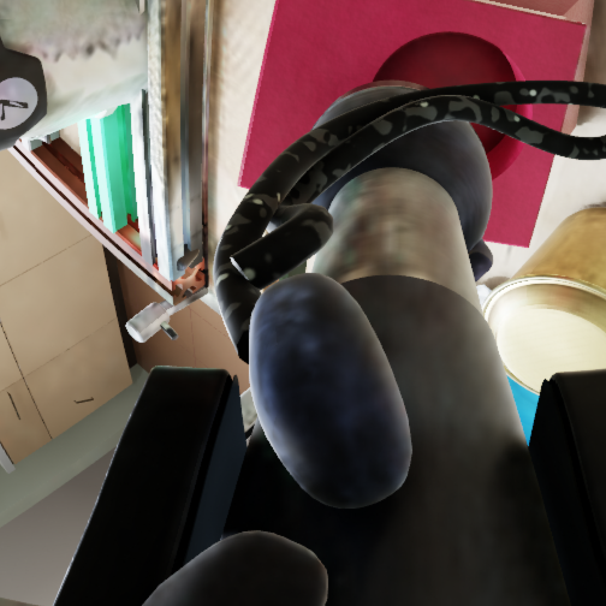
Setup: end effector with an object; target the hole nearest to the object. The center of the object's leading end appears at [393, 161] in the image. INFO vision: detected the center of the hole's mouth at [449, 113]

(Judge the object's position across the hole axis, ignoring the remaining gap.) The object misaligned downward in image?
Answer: Yes
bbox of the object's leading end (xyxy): [309, 79, 477, 238]
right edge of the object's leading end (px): [479, 160]
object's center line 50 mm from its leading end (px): [393, 235]
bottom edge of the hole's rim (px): [449, 192]
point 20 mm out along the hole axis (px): [455, 130]
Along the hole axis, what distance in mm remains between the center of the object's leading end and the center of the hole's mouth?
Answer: Hard to tell when looking along the axis: about 10 to 31 mm. A look from the side would settle it.
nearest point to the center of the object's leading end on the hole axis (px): [456, 135]
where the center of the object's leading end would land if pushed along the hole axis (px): [394, 136]
